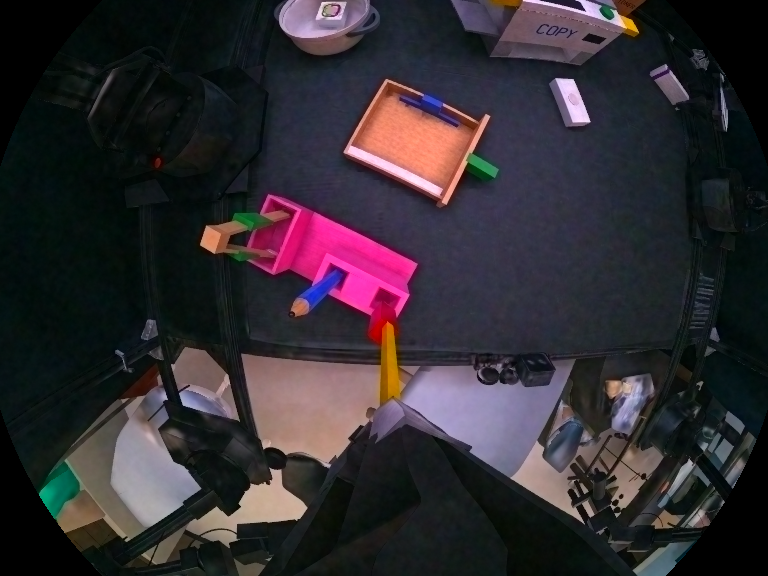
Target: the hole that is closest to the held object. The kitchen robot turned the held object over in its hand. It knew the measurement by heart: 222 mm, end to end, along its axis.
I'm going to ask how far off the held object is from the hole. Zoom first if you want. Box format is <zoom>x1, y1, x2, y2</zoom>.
<zoom>330, 260, 430, 360</zoom>
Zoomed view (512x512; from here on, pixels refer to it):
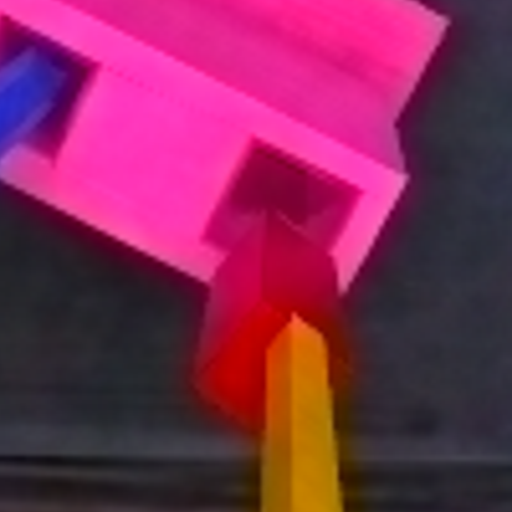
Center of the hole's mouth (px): [278, 217]
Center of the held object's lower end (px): [273, 267]
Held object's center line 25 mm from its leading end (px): [273, 306]
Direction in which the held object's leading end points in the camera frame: [0.00, -0.15, 0.99]
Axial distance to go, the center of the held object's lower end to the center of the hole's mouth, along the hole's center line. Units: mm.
Unclear at this size: about 0 to 27 mm. A closer look would settle it.
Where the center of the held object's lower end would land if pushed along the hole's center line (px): [276, 245]
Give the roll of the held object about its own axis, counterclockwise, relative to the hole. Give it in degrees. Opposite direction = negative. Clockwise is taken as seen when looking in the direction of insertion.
-11
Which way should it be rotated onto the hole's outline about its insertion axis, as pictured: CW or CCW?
CCW
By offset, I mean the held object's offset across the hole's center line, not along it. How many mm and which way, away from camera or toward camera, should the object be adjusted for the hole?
5 mm toward the camera.
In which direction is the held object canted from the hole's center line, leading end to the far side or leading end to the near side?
Far side
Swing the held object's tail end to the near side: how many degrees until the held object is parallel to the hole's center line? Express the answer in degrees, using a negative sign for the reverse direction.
-3
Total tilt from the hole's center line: 4 degrees
